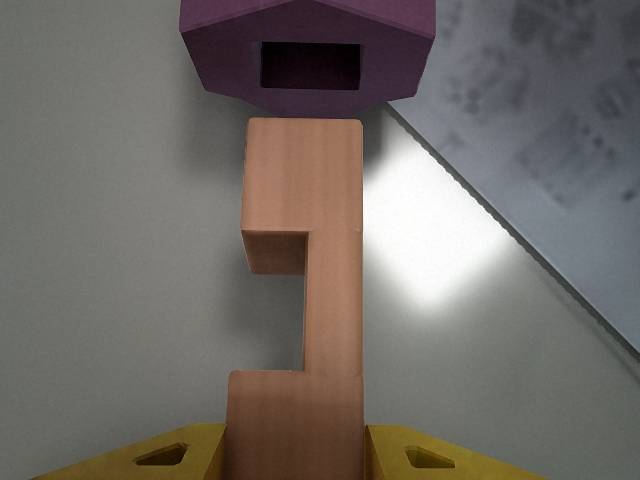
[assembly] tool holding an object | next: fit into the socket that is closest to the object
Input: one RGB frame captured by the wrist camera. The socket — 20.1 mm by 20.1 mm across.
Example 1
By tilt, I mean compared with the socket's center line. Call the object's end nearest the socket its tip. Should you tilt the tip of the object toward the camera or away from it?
toward

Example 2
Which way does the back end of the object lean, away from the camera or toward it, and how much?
Toward the camera, 14 degrees.

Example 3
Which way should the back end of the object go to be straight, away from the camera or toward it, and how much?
Away from the camera, 14 degrees.

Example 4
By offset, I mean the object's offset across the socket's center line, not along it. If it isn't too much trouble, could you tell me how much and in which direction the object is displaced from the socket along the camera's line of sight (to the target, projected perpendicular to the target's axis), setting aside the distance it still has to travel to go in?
6.8 mm toward the camera

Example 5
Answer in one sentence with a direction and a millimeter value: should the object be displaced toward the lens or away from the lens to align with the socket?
It should be displaced 6.8 mm away from the lens.

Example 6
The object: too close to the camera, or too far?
Too close
